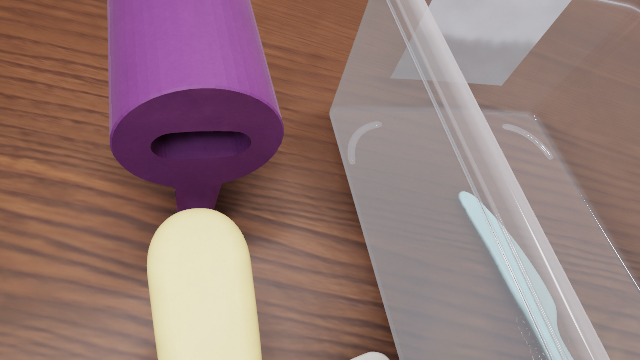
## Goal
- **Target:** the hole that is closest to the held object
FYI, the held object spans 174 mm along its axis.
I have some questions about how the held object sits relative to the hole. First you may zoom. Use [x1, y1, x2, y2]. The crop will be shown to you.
[50, 20, 360, 330]
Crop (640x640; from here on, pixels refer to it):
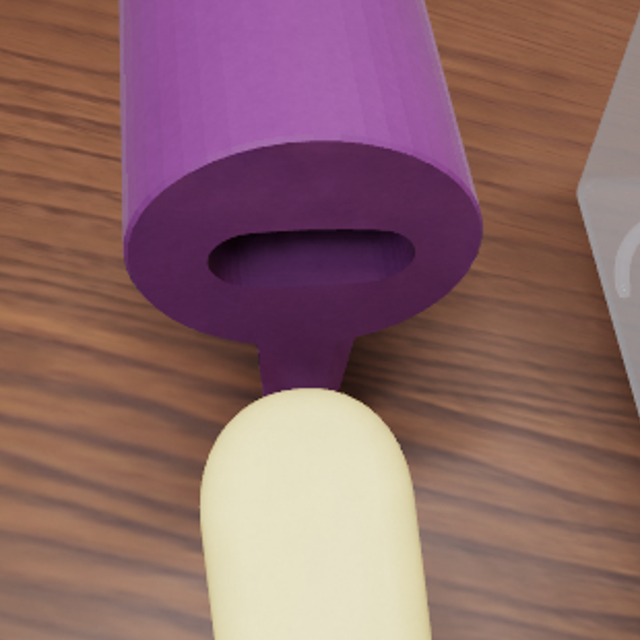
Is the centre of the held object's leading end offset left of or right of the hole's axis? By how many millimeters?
Left, 4.4 mm
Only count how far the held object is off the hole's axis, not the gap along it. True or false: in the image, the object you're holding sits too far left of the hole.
True
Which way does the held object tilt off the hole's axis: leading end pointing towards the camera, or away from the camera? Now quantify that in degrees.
Towards, 1.4 degrees
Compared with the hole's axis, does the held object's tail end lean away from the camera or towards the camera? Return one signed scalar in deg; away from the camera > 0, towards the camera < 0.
1.4
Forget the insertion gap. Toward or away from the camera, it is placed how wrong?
Too much toward the camera
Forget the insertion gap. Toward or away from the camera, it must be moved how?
Away from the camera
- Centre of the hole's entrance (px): x=315, y=258
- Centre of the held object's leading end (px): x=296, y=392
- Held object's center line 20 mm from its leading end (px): x=318, y=560
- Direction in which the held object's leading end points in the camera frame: [-0.25, -0.86, 0.44]
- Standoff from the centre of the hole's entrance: 21.5 mm
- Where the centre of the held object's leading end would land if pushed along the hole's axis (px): x=278, y=244
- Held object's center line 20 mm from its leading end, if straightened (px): x=317, y=559
